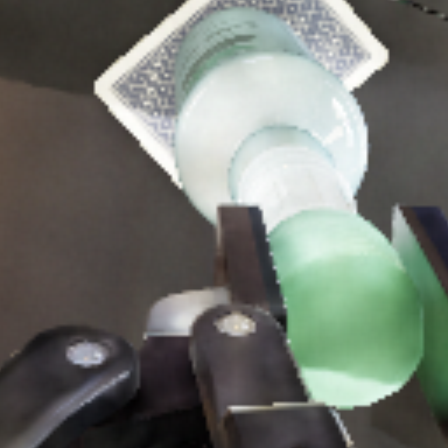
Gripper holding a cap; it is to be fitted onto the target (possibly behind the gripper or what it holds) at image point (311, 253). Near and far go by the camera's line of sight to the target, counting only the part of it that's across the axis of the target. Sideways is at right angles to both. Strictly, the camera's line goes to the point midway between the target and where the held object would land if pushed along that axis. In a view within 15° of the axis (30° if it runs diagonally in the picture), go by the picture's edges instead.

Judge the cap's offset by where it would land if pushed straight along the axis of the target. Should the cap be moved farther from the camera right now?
Yes
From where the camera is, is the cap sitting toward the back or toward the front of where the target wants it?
front
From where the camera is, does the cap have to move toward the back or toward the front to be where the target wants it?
back
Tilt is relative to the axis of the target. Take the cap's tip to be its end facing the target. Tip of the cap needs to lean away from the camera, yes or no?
No
